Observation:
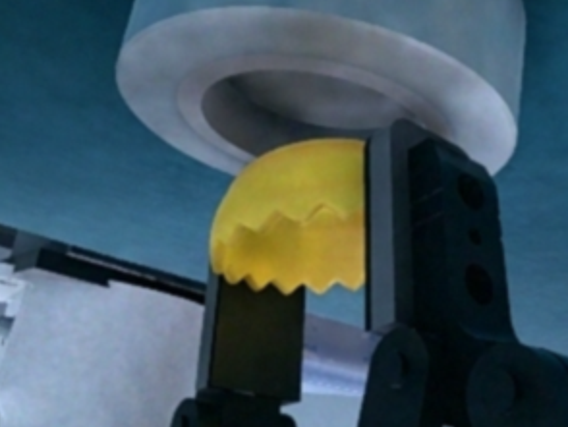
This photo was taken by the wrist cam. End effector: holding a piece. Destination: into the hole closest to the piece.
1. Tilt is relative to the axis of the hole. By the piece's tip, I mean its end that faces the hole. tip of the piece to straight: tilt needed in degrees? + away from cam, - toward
-5°
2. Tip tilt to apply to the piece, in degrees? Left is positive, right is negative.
-14°
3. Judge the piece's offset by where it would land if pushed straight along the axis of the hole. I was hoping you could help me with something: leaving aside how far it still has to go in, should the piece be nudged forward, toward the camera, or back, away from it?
forward
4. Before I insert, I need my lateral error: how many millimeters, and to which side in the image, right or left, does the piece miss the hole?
3 mm, right
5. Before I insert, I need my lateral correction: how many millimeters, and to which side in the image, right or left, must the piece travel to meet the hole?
3 mm, left
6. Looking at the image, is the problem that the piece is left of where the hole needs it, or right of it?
It's right of it.
